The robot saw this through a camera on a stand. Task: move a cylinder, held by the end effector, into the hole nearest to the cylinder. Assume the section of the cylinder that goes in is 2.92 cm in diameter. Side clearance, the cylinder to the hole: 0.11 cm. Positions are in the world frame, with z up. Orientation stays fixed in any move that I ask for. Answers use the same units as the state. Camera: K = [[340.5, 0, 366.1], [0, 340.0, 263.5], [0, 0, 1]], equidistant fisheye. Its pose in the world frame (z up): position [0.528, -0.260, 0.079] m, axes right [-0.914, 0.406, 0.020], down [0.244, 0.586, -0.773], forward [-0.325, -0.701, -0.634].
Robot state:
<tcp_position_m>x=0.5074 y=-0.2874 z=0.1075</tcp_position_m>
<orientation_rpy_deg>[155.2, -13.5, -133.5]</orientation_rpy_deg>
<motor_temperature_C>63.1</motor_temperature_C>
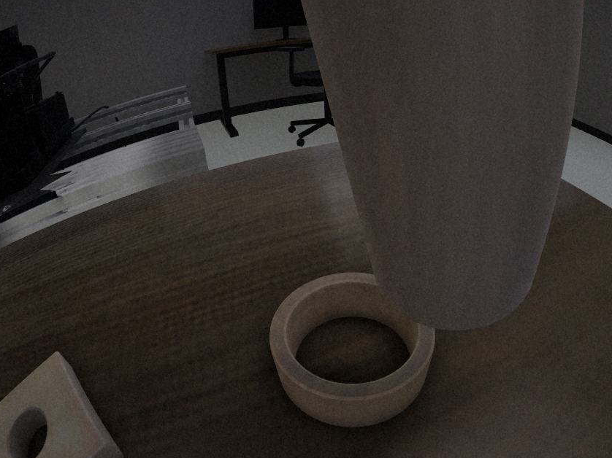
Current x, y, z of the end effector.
x=0.5074 y=-0.2874 z=0.1075

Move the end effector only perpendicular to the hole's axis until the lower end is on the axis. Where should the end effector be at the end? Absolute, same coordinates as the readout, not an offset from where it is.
x=0.5215 y=-0.3017 z=0.1075
